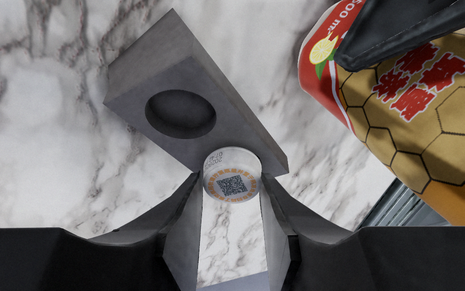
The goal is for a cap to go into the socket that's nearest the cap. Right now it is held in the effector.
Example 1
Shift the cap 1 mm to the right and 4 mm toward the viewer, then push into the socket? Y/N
No. That move goes the wrong way. Swing the cap's tail end 13 degrees away from the viewer, pivoting on its leading end. Move the cap 1 mm to the right and 4 mm away from the viewer. Then push it straight in.
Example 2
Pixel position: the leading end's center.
(232,168)
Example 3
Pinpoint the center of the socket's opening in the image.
(233,165)
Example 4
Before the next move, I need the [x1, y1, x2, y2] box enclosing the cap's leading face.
[203, 146, 261, 188]
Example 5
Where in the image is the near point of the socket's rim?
(233,148)
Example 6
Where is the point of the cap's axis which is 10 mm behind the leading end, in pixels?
(232,182)
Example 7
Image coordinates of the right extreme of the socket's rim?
(262,165)
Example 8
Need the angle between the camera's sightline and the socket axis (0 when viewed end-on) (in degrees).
56
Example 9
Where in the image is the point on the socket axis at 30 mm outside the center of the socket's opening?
(233,217)
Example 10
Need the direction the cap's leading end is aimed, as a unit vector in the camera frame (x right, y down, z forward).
[0.01, -0.63, 0.78]
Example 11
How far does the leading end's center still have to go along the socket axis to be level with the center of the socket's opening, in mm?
4 mm
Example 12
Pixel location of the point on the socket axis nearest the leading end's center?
(233,172)
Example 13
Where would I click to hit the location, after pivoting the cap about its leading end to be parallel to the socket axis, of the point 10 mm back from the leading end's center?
(232,185)
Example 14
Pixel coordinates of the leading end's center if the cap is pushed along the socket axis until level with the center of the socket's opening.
(232,161)
